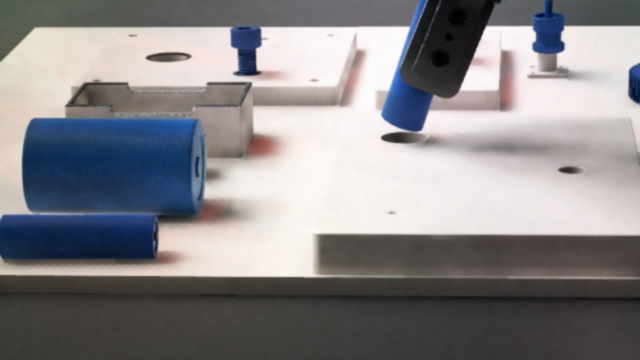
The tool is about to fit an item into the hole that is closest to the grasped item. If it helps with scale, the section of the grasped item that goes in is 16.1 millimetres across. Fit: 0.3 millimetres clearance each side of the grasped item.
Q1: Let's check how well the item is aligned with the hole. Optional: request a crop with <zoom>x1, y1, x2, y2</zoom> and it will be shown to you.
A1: <zoom>340, 60, 440, 160</zoom>
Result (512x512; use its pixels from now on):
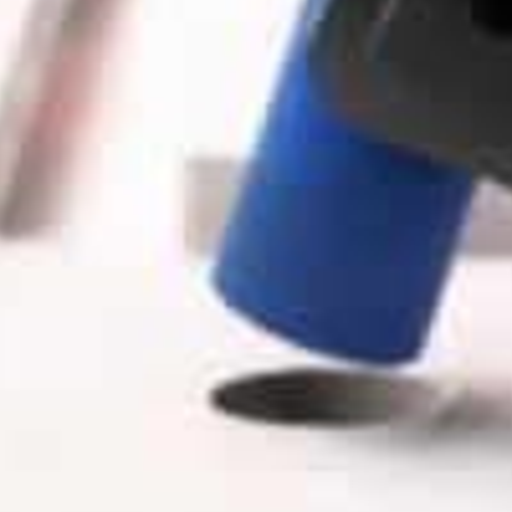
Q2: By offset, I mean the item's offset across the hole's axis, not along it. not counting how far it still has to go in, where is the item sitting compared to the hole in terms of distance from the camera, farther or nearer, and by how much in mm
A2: nearer, 3 mm
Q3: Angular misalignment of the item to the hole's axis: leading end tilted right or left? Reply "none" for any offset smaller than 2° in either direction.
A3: left
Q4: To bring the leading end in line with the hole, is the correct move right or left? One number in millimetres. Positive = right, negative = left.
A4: 1
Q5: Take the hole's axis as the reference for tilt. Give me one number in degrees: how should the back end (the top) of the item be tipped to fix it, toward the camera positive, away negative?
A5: -2.8°
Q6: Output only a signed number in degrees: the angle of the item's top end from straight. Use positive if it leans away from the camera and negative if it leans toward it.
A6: -2.8
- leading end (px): (312, 324)
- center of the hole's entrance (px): (332, 395)
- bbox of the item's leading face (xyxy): [205, 278, 420, 371]
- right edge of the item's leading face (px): (422, 359)
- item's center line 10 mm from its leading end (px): (357, 193)
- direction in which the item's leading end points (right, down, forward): [-0.30, 0.90, 0.31]
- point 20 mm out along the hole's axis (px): (329, 118)
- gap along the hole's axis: 6 mm
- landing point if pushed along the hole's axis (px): (313, 407)
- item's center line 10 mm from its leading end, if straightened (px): (311, 185)
